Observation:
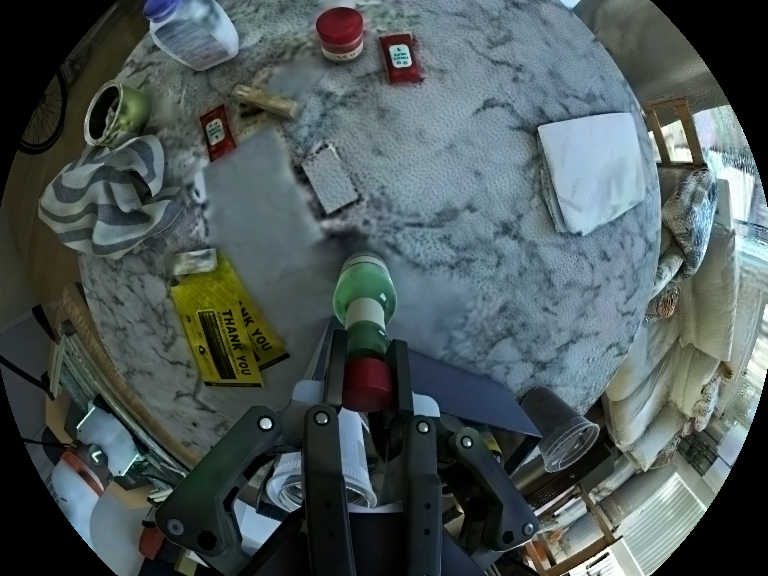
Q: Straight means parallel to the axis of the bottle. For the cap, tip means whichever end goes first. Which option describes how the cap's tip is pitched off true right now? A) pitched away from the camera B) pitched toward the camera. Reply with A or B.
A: B
